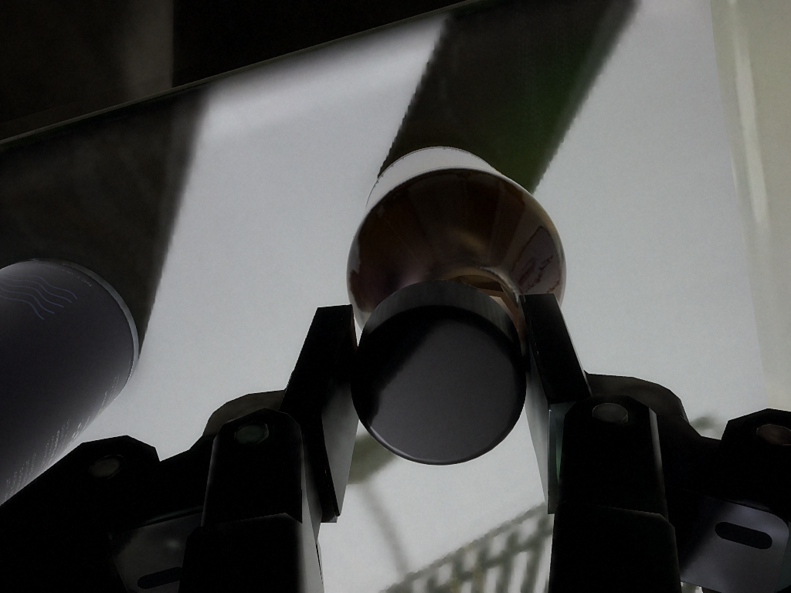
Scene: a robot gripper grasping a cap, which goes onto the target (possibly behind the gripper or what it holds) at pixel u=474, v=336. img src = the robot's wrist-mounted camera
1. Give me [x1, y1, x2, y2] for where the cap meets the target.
[280, 160, 590, 470]
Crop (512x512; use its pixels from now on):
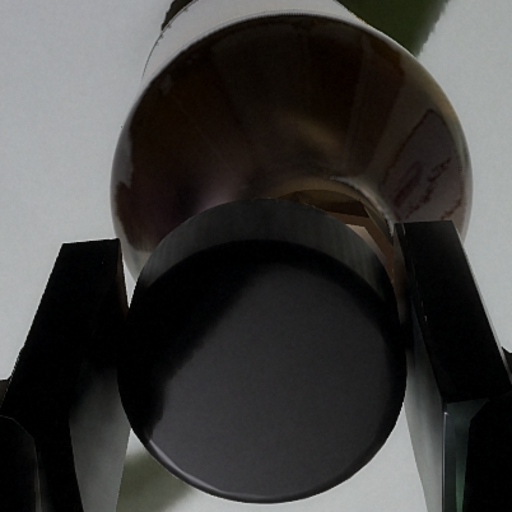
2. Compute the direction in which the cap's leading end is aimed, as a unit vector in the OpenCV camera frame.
[0.08, -0.31, 0.95]
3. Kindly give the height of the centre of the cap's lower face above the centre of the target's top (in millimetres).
32.9 mm
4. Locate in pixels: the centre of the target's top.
(320, 291)
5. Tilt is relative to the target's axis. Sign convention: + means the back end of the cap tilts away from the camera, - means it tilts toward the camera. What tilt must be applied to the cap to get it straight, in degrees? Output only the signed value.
-2
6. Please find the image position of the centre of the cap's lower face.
(263, 324)
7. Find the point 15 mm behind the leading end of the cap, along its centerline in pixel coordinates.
(260, 381)
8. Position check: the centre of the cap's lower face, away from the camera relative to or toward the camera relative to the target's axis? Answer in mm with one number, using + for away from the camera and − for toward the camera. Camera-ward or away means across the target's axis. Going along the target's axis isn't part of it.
-9.0
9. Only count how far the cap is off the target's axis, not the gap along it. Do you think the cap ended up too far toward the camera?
Yes
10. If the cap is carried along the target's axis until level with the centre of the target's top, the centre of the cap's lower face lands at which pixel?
(252, 245)
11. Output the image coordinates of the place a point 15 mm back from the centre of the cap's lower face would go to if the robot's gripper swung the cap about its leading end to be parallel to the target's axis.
(270, 374)
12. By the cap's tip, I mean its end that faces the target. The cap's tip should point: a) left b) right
a
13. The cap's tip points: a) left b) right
b
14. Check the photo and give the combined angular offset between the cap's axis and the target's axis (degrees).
5°
